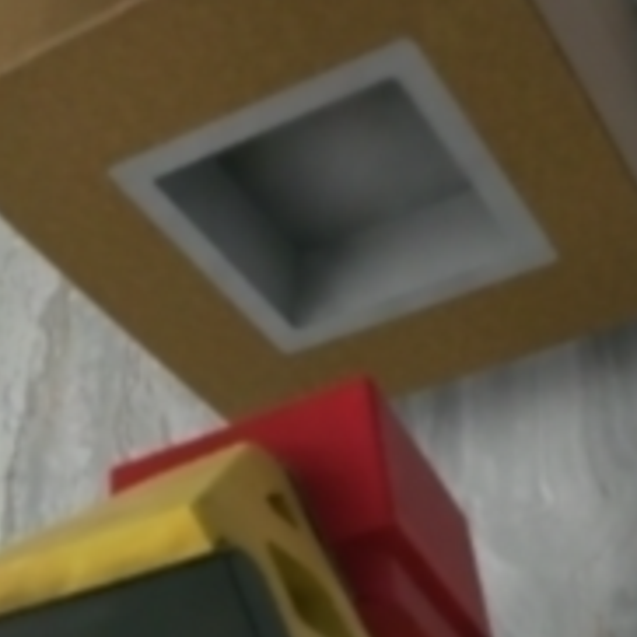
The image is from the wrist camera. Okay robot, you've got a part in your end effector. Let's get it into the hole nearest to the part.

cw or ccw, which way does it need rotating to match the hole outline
ccw
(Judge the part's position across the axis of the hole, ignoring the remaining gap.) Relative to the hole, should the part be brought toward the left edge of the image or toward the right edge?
It should be brought toward the right edge.
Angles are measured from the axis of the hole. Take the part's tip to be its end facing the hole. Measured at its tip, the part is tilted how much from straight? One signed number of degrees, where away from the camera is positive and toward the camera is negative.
+6°
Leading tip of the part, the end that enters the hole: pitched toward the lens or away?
Away
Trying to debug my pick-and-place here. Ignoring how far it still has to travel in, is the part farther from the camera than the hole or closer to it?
Farther
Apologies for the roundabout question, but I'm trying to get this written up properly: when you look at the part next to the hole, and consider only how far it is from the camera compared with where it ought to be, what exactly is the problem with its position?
It's too far from the camera
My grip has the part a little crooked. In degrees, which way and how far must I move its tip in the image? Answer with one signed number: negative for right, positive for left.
-7°
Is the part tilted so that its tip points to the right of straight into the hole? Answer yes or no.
no
